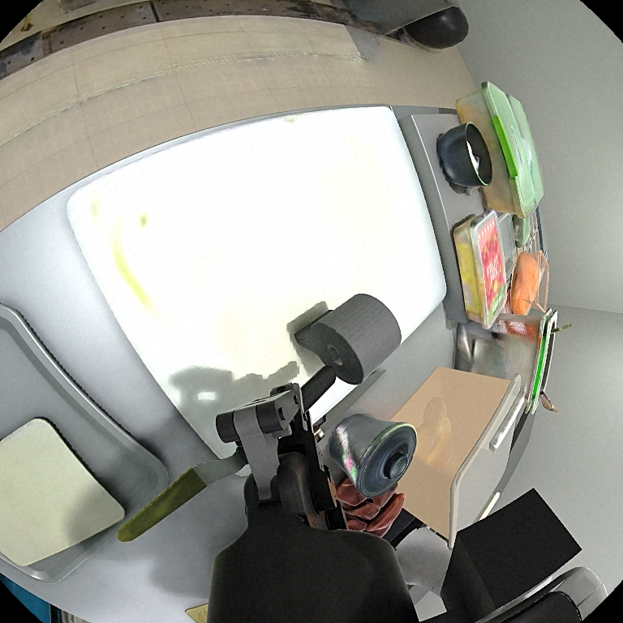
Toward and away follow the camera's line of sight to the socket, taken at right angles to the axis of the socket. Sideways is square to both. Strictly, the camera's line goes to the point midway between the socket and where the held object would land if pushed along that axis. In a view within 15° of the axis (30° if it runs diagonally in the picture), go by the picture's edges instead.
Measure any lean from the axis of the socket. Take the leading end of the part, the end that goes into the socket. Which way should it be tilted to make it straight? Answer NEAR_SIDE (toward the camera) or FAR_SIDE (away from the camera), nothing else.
NEAR_SIDE

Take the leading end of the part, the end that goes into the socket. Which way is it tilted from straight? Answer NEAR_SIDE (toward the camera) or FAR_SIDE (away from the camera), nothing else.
FAR_SIDE

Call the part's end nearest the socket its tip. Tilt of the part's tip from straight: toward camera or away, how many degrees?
Away, 15.5°

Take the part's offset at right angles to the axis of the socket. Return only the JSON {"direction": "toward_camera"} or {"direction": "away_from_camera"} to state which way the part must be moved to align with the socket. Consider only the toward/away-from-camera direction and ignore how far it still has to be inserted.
{"direction": "toward_camera"}

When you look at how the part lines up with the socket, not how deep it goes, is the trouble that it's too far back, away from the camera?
Yes

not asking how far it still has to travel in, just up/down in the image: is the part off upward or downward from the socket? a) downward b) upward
a
